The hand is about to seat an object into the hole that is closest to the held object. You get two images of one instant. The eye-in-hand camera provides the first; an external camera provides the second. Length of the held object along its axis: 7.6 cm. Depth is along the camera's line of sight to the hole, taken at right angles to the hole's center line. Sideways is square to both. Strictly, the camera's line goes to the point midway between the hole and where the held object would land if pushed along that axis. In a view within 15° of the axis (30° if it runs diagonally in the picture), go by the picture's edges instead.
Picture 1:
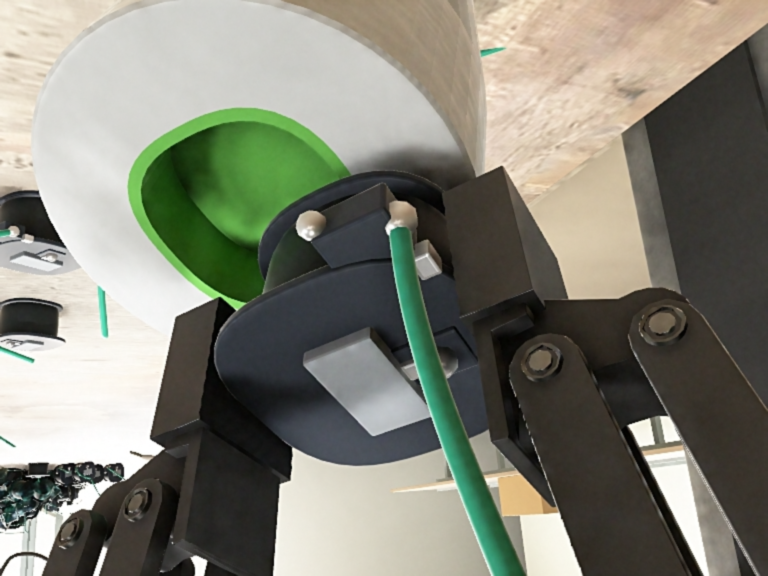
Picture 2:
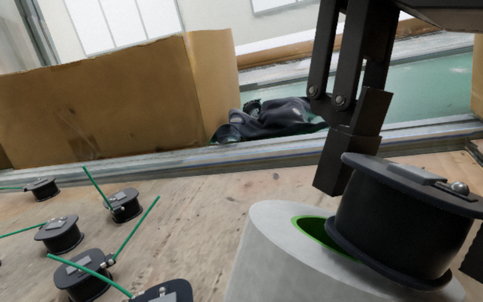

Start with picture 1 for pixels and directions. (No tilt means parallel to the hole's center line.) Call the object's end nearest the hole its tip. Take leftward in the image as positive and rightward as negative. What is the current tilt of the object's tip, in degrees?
7°

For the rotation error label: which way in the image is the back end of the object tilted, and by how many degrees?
Right, 7°

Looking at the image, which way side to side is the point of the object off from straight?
Left

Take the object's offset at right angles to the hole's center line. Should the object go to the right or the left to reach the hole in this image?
The left

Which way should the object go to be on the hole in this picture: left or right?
left
